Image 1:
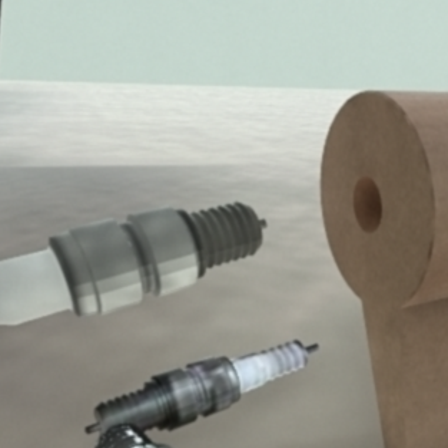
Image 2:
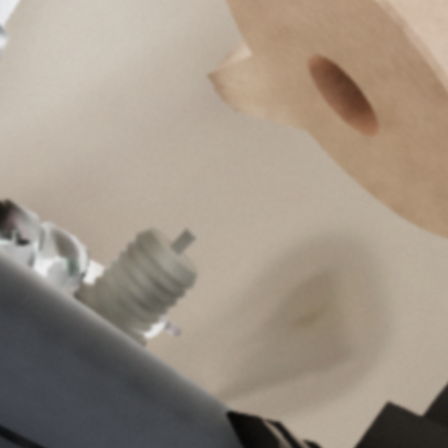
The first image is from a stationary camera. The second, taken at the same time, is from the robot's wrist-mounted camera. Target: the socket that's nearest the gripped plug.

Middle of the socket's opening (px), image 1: [367, 205]
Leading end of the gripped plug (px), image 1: [266, 222]
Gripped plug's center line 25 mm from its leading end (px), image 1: [165, 250]
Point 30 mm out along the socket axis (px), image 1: [261, 216]
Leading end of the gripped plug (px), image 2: [193, 231]
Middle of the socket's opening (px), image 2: [342, 96]
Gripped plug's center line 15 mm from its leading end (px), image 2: [130, 296]
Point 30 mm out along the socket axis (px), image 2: [189, 236]
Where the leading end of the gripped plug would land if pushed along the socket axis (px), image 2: [339, 97]
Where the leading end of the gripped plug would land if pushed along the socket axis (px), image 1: [368, 211]
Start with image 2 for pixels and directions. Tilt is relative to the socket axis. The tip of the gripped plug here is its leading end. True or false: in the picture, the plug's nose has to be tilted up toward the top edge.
False
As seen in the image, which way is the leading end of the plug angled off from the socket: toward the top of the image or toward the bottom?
top
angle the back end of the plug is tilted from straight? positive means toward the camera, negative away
-9°
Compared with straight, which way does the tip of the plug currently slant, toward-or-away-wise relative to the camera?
Toward the camera
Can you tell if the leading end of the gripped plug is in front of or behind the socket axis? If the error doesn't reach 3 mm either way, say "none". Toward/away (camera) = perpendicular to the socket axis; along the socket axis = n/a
none
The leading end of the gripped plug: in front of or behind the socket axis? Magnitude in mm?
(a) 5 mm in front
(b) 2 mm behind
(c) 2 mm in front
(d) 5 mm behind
b
